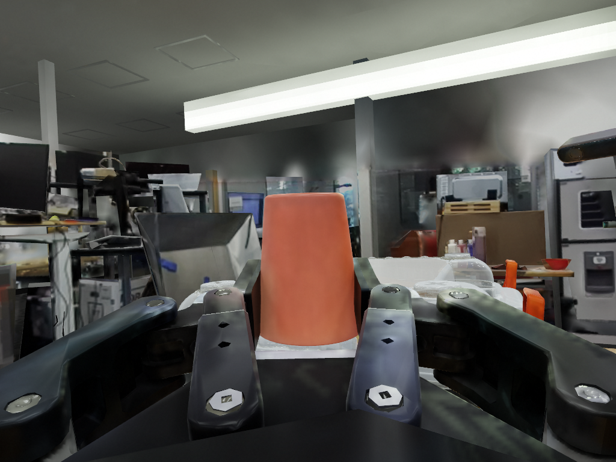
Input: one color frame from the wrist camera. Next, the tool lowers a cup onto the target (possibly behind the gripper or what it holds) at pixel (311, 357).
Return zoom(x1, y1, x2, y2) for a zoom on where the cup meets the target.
zoom(150, 180, 410, 440)
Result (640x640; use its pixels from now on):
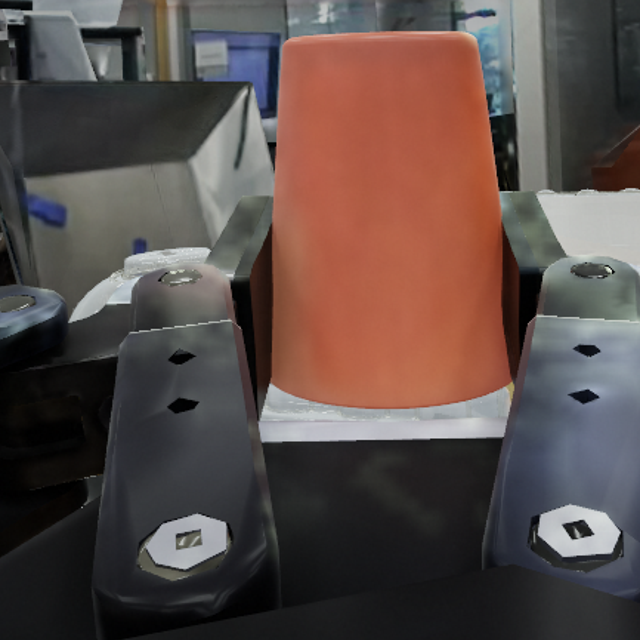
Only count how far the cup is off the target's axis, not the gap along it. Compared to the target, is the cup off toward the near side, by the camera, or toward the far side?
Toward the far side, 2.4 mm.
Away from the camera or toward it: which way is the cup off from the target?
away
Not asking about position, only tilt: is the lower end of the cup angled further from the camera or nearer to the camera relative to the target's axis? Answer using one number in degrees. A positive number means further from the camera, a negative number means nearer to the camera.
3
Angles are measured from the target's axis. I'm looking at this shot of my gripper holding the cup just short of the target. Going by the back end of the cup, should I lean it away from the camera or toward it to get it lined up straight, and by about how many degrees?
Away from the camera, 3°
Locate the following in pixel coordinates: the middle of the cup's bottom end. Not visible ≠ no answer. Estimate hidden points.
(392, 367)
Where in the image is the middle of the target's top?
(396, 436)
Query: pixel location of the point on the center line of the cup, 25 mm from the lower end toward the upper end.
(386, 210)
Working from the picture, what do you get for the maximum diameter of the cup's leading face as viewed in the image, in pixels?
258
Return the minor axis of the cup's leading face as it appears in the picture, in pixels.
83
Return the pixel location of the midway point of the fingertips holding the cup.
(390, 247)
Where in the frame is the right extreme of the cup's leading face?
(521, 361)
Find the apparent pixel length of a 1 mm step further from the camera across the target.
2.2
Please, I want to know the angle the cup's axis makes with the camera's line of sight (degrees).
72
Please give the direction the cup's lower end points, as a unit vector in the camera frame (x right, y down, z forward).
[0.04, 1.00, 0.07]
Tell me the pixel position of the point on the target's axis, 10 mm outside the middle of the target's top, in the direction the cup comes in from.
(393, 372)
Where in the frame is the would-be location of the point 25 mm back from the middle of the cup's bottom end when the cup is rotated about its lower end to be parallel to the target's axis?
(385, 209)
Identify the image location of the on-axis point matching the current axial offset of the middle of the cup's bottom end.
(393, 371)
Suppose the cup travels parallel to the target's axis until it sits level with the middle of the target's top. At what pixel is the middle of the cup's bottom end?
(395, 431)
